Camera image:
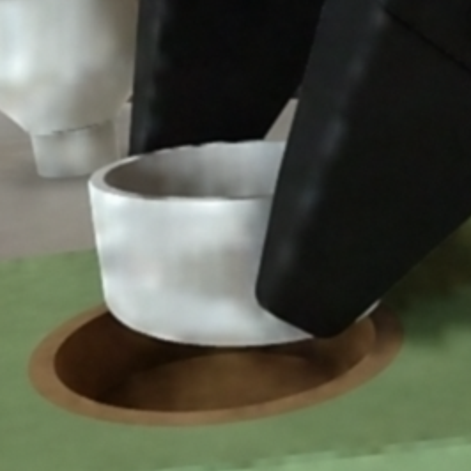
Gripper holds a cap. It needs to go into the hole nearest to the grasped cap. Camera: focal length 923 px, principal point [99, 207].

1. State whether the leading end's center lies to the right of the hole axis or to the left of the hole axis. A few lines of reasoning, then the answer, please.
Leading end at [242, 300], hole at [210, 339]
Gap along the axis ≈ 1.1 mm
Pushed straight in, it lands at [243, 308]
Its miss has a component of 36.5 px to the right
Scale that way ≈ 7.36 px/mm
Offset = 36.5 / 7.36 = 5.0 mm
So: Right

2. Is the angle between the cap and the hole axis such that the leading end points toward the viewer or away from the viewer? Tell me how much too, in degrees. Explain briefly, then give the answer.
If it were straight, the cap would be seen about 69° from end-on
It's seen about 70° from end-on
Its tail end leans 70 - 69 = 1° away from the viewer, so its leading end points toward the viewer
So: 1° toward

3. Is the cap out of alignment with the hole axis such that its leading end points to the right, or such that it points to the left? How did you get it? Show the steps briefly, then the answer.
Leading end at [242, 300]
10 mm back along its center line: [238, 232]
If it were straight, that would be at [234, 233]
The difference has a component of 4.3 px to the right
At about 7.29 px/mm, that's 4.3 / 7.29 = 0.6 mm
Its tail end leans asin(0.6 / 10) = 3° that way, so its leading end points to the left
So: Left

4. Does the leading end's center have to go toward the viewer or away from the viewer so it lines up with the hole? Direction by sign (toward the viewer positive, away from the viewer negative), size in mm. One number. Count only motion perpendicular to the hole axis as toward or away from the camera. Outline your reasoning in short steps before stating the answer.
Leading end at [242, 300], hole at [210, 339]
Gap along the axis ≈ 1.1 mm
Pushed straight in, it lands at [243, 308]
Its miss has a component of 27.3 px away from the viewer
Scale that way ≈ 2.82 px/mm
Offset = 27.3 / 2.82 = 9.7 mm
So: 9.7

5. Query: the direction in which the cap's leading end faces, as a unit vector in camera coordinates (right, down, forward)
[0.09, 0.97, 0.24]
